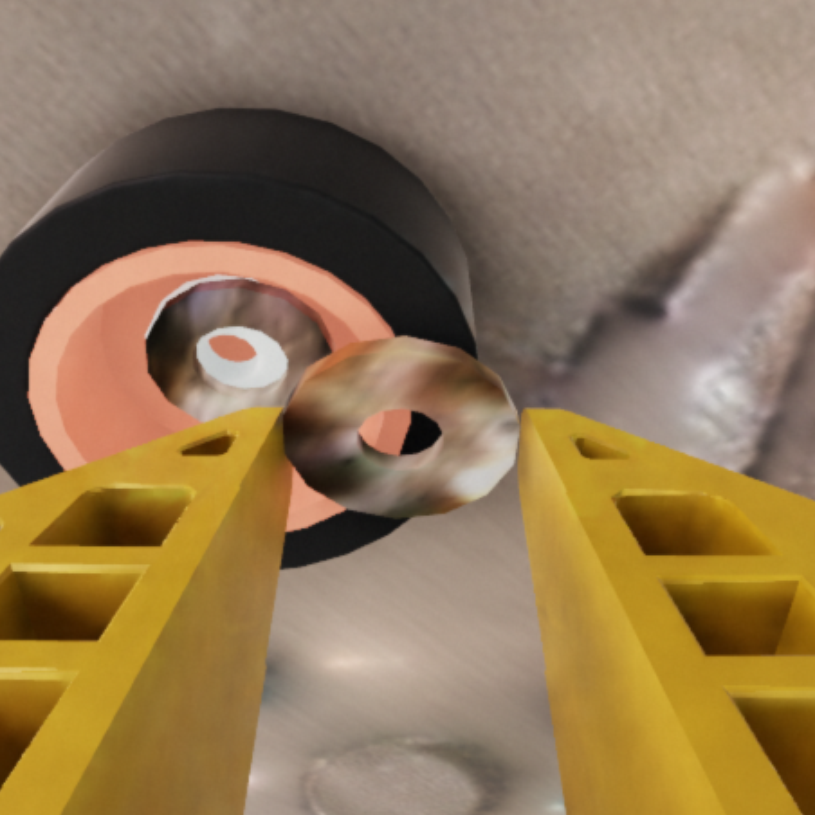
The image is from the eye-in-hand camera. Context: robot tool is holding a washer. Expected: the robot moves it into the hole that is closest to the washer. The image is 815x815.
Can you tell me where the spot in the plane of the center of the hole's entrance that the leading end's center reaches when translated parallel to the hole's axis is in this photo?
[400, 411]

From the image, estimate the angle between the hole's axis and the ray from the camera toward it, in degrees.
48.1

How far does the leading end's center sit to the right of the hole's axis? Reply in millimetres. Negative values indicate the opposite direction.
23.5

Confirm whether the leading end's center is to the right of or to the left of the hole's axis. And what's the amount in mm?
23.5 mm right

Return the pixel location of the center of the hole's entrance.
[220, 410]

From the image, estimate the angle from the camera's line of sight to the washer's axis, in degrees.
47.6

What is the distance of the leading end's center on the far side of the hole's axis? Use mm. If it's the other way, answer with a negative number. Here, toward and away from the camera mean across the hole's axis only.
-4.6

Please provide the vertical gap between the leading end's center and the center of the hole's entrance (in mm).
2.3
